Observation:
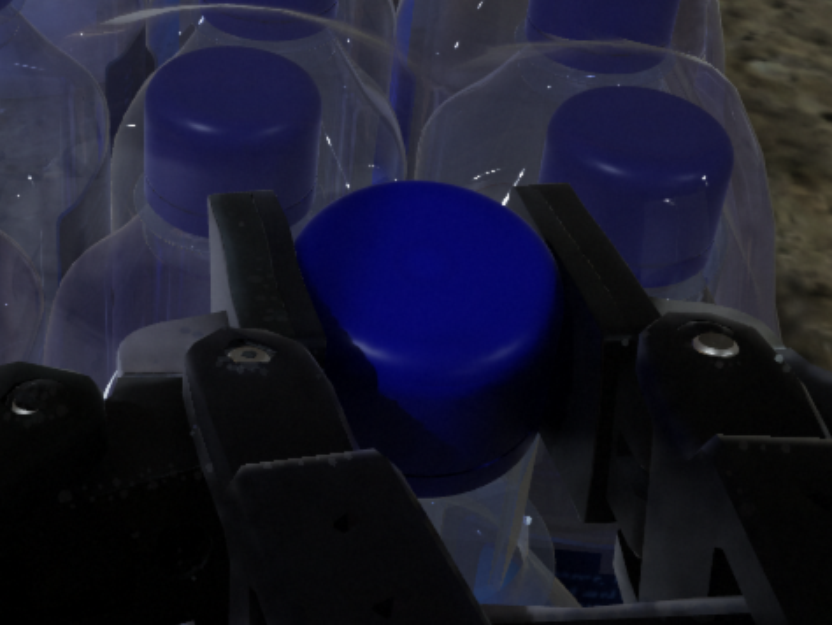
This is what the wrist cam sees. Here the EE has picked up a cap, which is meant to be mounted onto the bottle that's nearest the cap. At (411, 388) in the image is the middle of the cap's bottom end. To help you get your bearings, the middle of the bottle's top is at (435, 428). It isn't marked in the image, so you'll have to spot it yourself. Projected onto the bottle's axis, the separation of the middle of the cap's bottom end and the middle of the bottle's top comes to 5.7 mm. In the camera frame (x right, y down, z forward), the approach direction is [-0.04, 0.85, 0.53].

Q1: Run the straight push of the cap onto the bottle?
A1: No. Swing the cap's rear end 9° to the far side, pivoting on its lower end. Move the cap 3 mm right. Then push it straight on.
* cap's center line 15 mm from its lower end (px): (420, 298)
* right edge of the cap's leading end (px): (543, 409)
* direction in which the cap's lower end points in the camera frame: [0.01, 0.76, 0.65]
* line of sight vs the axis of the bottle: 46°
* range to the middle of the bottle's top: 16.9 cm
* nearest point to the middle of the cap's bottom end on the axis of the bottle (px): (440, 391)
